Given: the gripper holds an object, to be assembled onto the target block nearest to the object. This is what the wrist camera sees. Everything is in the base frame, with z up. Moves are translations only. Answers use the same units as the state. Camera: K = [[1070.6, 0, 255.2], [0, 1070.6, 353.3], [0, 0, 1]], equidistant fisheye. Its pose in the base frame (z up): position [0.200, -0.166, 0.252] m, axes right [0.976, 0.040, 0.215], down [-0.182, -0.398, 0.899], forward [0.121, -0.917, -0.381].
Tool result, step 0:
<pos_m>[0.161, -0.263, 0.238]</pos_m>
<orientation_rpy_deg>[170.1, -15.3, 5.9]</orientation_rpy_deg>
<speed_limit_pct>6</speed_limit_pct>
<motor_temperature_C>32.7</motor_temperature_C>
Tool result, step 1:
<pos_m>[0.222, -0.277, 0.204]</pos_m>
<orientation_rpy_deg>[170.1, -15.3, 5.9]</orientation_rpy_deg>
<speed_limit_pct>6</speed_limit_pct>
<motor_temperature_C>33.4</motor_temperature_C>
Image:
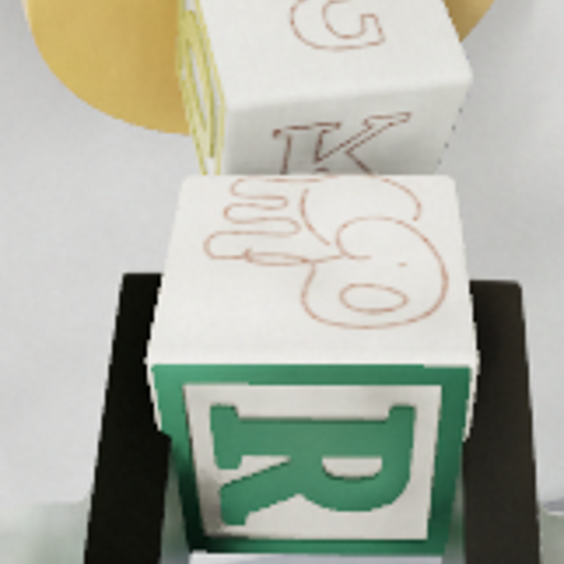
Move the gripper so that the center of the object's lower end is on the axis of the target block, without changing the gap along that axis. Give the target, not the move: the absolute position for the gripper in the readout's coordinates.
[0.228, -0.276, 0.204]
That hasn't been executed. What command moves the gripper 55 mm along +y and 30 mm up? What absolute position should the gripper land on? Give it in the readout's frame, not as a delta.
[0.222, -0.222, 0.234]
